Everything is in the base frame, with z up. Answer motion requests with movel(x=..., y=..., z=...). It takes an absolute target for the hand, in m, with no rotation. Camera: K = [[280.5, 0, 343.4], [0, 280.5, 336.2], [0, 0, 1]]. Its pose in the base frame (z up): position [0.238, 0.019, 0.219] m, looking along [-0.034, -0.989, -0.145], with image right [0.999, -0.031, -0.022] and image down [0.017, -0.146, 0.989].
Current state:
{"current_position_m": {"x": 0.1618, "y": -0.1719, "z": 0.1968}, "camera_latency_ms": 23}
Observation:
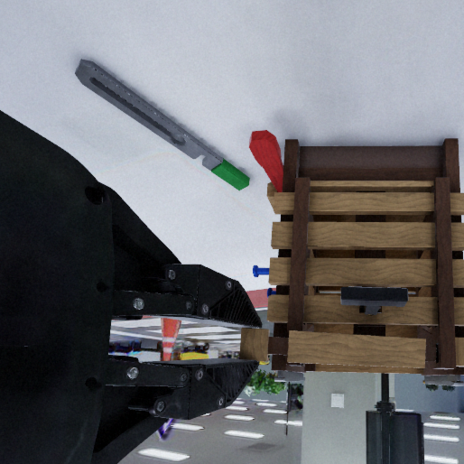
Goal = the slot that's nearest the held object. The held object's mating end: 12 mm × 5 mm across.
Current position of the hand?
{"x": 0.1618, "y": -0.1719, "z": 0.1968}
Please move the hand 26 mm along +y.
movel(x=0.1618, y=-0.1459, z=0.1968)
